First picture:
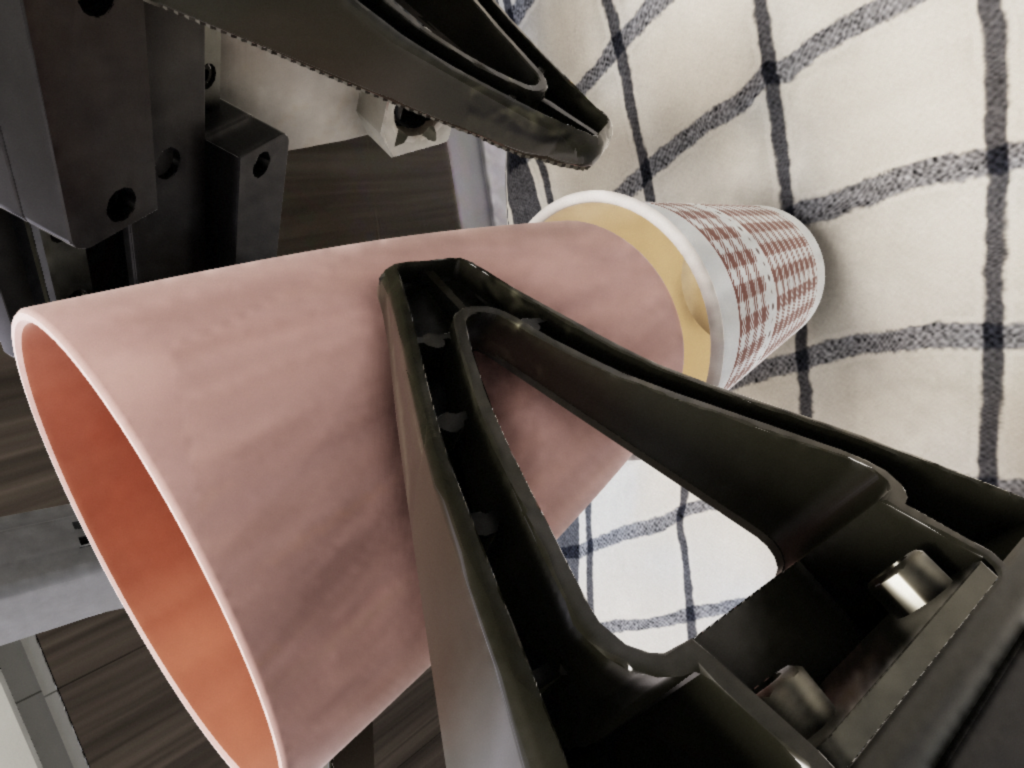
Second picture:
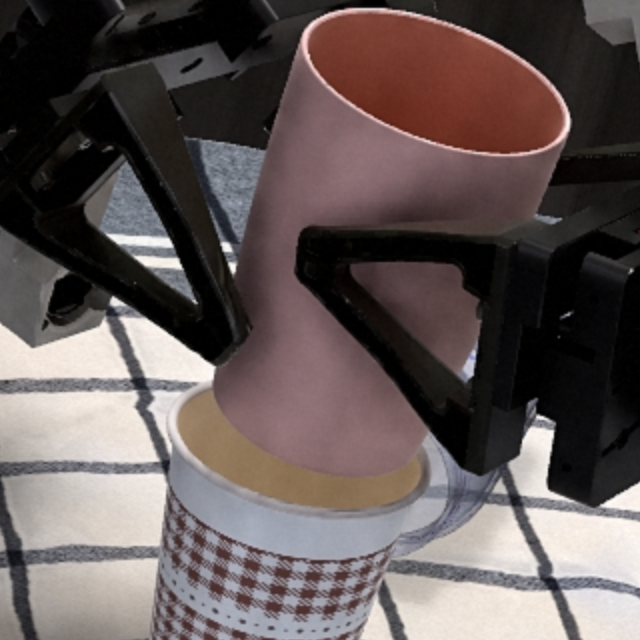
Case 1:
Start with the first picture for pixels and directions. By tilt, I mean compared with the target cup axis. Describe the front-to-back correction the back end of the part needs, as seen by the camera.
Leaning away from the camera
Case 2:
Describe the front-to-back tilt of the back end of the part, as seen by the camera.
Leaning toward the camera
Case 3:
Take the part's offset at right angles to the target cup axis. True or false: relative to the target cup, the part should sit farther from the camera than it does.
True
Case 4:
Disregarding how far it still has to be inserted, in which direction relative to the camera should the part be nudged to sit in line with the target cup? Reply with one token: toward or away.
away
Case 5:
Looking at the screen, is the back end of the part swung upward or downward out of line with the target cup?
downward
